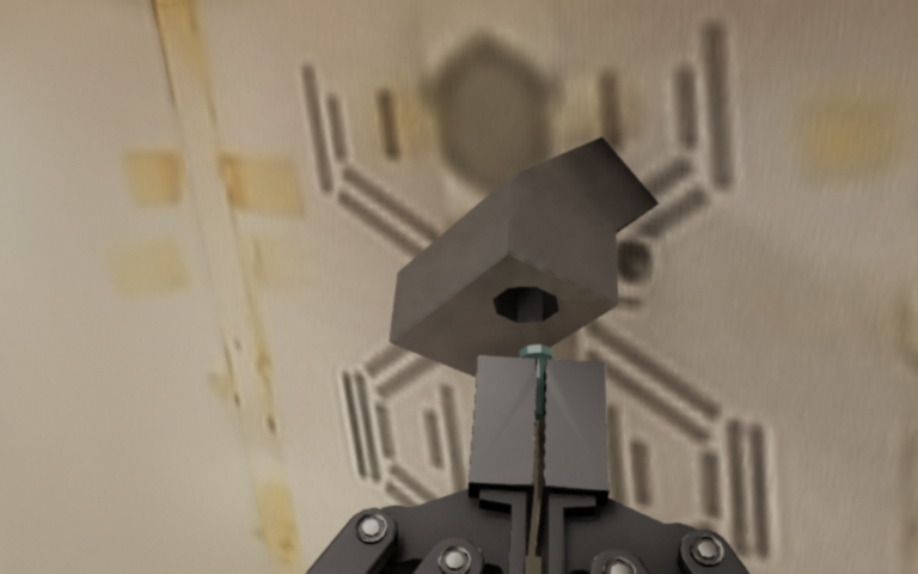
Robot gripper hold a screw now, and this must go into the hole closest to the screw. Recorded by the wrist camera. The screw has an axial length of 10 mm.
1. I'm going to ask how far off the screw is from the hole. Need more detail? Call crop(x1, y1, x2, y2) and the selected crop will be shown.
crop(420, 240, 630, 450)
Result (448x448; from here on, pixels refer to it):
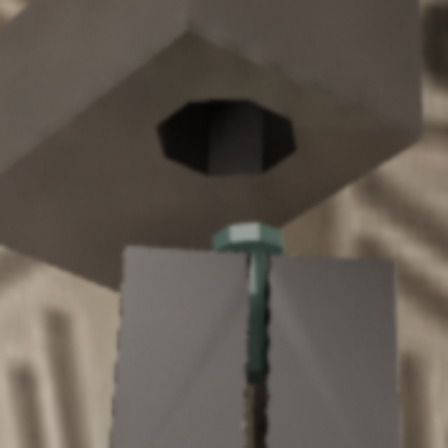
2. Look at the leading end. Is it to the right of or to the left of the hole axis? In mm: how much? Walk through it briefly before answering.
Leading end at (247, 233), hole at (226, 138)
Gap along the axis ≈ 7.2 mm
Pushed straight in, it lands at (250, 141)
Its miss has a component of 23.9 px right
Scale that way ≈ 14.97 px/mm
Offset = 23.9 / 14.97 = 1.6 mm
Final answer: 1.6 mm right
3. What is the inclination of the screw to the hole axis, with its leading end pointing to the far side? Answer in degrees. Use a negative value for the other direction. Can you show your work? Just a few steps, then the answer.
If it were straight, the screw would be seen about 59° from end-on
It's seen about 64° from end-on
Its rear end leans 64 - 59 = 5° to the far side, so its leading end points to the near side
Final answer: -5
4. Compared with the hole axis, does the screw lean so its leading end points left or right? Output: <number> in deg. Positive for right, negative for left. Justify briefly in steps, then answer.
Leading end at (247, 233)
10 mm back along its center line: (254, 377)
If it were straight, that would be at (244, 371)
The difference has a component of 10.9 px right
At about 16.06 px/mm, that's 10.9 / 16.06 = 0.7 mm
Its rear end leans asin(0.7 / 10) = 4° that way, so its leading end points left
Final answer: -4
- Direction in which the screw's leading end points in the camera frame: [0.00, -0.87, 0.50]
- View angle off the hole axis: 56°
